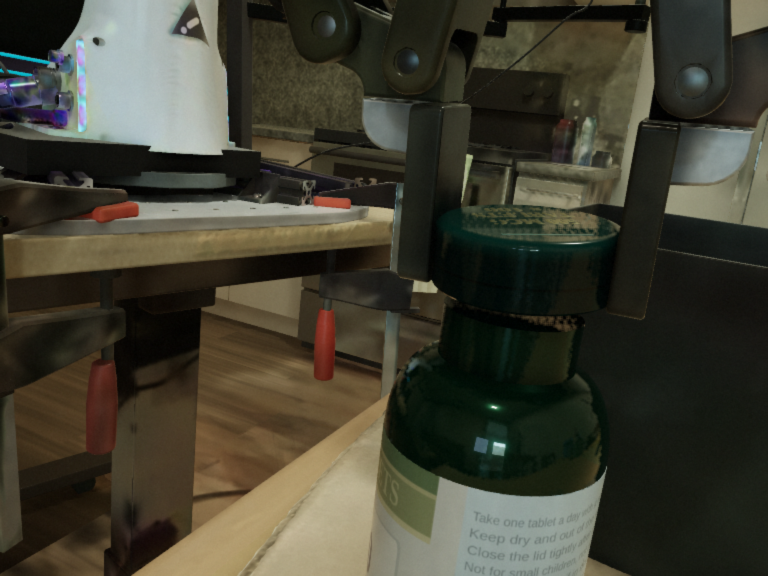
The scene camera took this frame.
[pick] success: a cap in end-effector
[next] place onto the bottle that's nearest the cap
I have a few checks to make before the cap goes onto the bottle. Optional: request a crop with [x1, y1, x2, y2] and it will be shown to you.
[430, 170, 700, 440]
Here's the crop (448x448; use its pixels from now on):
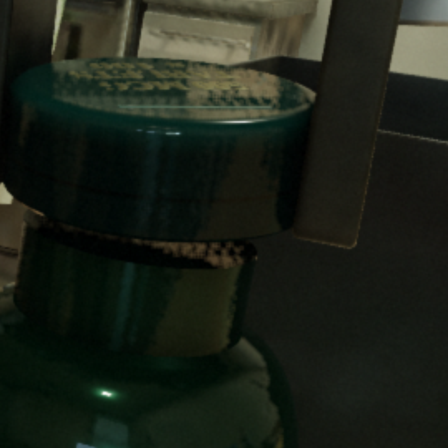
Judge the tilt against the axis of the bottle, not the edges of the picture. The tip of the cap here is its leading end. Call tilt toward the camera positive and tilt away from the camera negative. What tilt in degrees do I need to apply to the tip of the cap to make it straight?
+5.3°
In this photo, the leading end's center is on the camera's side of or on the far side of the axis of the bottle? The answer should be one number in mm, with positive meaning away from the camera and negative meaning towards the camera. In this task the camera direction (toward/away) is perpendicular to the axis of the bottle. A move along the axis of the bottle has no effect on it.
1.3
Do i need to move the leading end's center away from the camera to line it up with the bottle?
No
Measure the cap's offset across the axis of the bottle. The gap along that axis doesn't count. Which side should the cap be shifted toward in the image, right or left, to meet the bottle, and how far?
Left, 1.0 mm
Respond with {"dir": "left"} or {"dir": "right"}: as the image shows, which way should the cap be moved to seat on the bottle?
{"dir": "left"}
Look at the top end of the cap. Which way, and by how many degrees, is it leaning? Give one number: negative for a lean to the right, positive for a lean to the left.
+3.8°
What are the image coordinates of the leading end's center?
[153, 190]
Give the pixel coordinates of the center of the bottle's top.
[138, 231]
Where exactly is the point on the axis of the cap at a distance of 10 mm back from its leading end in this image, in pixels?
[161, 116]
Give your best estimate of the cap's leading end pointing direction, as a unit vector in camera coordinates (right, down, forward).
[-0.02, 0.95, 0.32]
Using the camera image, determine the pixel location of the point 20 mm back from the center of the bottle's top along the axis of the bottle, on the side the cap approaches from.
[163, 81]
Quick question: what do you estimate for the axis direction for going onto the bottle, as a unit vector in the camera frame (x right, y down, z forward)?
[-0.11, 0.96, 0.24]
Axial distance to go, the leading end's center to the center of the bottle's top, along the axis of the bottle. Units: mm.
5.5 mm
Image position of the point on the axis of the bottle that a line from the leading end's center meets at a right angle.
[145, 191]
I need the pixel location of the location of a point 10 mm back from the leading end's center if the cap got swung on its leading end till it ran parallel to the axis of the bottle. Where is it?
[166, 115]
